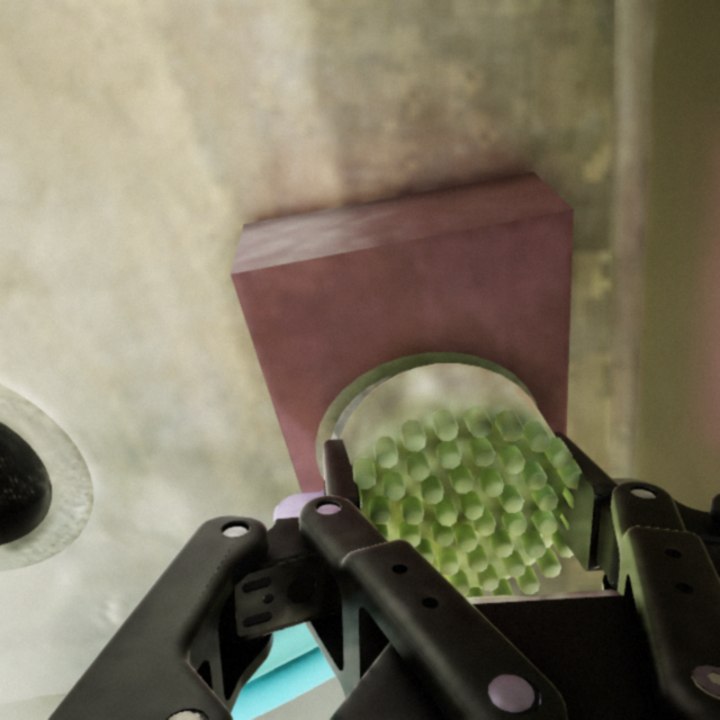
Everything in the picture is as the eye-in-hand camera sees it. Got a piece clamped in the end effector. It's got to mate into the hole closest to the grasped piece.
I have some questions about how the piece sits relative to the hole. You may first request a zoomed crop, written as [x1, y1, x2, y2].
[210, 250, 620, 660]
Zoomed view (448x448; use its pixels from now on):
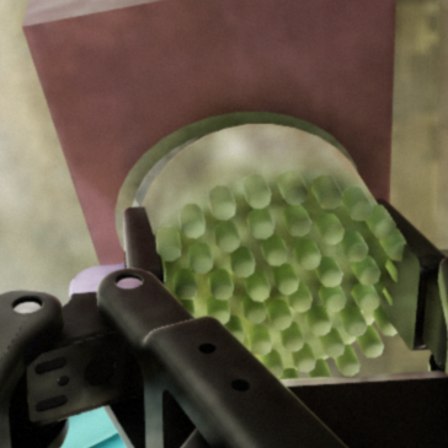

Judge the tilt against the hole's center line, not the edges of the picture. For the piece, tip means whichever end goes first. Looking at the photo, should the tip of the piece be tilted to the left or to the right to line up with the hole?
To the right.

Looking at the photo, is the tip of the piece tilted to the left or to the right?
To the left.

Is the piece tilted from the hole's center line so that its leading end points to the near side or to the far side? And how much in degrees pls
far side, 6.8°

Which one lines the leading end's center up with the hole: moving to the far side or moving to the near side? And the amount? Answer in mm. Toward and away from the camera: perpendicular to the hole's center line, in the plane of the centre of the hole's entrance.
far side, 8 mm

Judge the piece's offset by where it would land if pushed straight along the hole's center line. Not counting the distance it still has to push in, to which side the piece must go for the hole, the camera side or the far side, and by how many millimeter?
To the far side, 8 mm.

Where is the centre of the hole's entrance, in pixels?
[238, 215]

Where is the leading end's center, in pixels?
[249, 216]

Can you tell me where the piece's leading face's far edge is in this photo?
[269, 295]

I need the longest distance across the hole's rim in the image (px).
216 px

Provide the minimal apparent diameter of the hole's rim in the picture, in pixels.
159 px

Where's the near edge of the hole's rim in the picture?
[216, 130]

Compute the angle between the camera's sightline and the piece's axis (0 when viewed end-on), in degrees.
36.8°

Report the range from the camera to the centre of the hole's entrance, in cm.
19.3 cm

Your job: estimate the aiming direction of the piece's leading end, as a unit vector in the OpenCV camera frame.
[-0.07, -0.45, 0.89]

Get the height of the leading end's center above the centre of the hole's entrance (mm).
10 mm

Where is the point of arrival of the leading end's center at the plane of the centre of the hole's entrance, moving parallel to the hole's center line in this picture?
[242, 192]

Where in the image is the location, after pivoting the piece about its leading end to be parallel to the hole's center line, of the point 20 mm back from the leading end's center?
[263, 271]

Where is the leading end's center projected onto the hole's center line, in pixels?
[244, 239]
